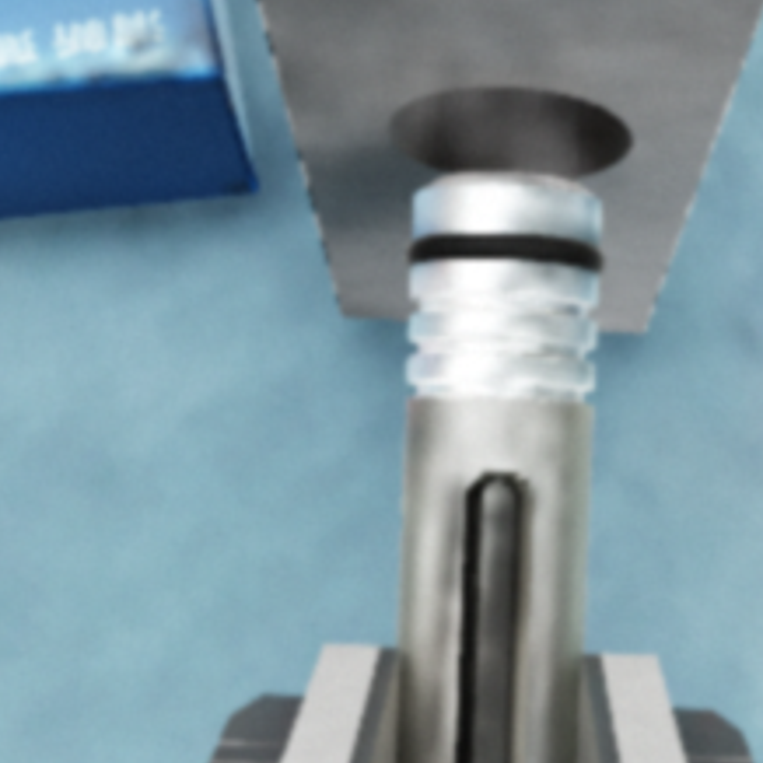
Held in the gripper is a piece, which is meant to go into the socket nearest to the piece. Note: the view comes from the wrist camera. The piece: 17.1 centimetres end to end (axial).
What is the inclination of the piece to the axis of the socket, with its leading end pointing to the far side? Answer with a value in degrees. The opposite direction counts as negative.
-10.6
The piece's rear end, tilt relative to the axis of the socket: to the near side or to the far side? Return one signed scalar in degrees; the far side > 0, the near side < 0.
10.6
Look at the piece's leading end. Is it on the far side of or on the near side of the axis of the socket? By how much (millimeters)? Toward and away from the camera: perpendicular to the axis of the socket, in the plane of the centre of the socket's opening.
4 mm to the near side
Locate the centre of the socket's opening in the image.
(510, 138)
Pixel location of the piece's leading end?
(508, 185)
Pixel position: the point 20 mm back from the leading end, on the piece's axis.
(500, 400)
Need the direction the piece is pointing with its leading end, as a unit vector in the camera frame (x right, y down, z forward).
[0.04, -1.00, 0.02]
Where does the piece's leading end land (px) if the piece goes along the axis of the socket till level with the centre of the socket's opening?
(511, 122)
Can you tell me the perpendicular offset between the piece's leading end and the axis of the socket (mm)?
4
